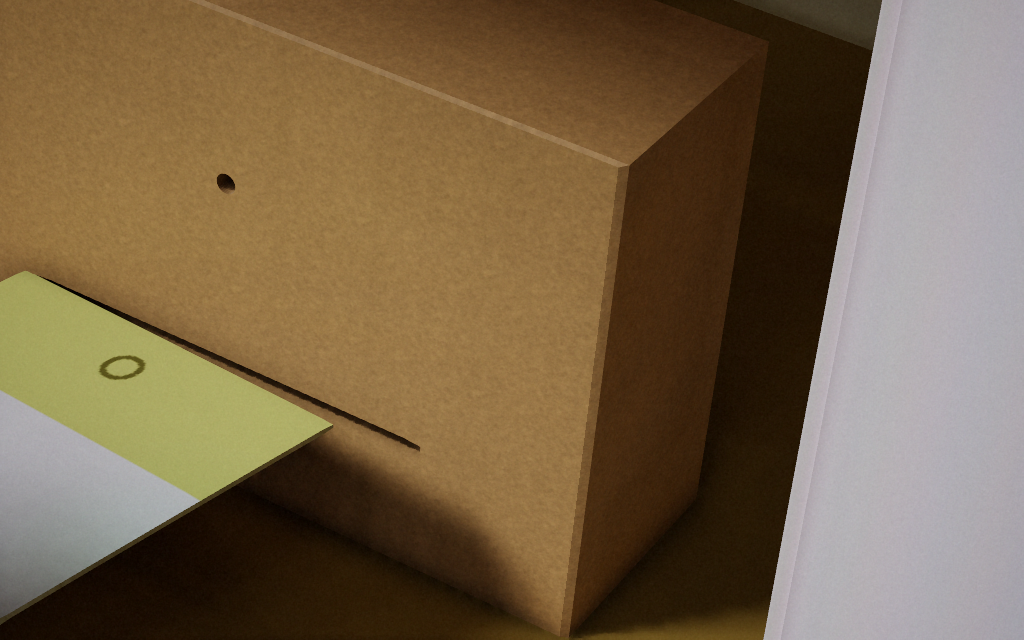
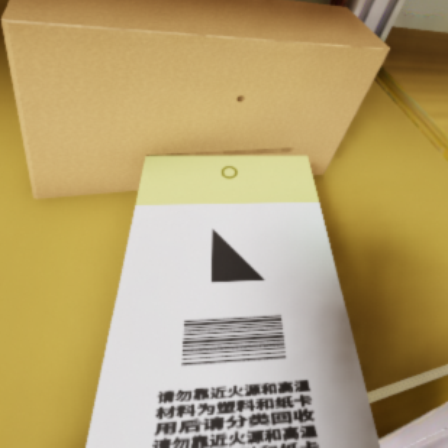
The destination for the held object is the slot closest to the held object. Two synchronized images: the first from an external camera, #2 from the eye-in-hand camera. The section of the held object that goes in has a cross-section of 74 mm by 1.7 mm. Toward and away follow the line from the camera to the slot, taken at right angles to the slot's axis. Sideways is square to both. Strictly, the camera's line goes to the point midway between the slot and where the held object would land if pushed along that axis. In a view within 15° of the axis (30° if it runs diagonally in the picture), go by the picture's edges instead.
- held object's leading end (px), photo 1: (171, 344)
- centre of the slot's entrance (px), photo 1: (221, 365)
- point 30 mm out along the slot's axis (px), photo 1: (105, 459)
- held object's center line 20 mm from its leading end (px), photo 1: (71, 400)
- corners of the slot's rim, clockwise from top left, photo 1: (35, 273), (420, 445), (418, 463), (35, 290)
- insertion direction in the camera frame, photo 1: [0.51, -0.47, 0.72]
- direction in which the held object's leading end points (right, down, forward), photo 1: [0.69, -0.42, 0.60]
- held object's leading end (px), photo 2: (228, 156)
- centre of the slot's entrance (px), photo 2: (225, 153)
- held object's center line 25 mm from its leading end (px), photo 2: (230, 202)
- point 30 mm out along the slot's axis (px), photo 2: (241, 203)
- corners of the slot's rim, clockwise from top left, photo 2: (146, 154), (294, 147), (292, 152), (145, 160)
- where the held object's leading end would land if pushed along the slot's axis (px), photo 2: (223, 140)
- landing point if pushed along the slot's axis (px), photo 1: (209, 314)
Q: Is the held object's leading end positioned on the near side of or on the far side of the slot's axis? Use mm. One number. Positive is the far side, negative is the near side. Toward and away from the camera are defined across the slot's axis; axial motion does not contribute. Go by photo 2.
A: -9
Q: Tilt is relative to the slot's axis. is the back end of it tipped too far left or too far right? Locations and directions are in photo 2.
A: left
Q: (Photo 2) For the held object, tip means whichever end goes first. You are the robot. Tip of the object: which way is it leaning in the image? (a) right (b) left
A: a
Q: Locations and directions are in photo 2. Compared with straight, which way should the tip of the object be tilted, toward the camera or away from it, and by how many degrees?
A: Toward the camera, 3°
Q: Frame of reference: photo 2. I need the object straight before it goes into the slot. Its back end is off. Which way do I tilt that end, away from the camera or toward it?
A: Away from the camera.
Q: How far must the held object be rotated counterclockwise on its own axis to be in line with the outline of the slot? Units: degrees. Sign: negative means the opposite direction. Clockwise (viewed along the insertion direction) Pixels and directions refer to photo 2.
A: -9
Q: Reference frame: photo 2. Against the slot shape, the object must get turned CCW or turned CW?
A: CW
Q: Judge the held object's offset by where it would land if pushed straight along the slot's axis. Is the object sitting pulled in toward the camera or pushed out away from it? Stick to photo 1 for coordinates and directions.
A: Pulled in toward the camera, 5 mm.
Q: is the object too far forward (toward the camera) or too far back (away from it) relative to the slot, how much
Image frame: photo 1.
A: too far forward, 5 mm
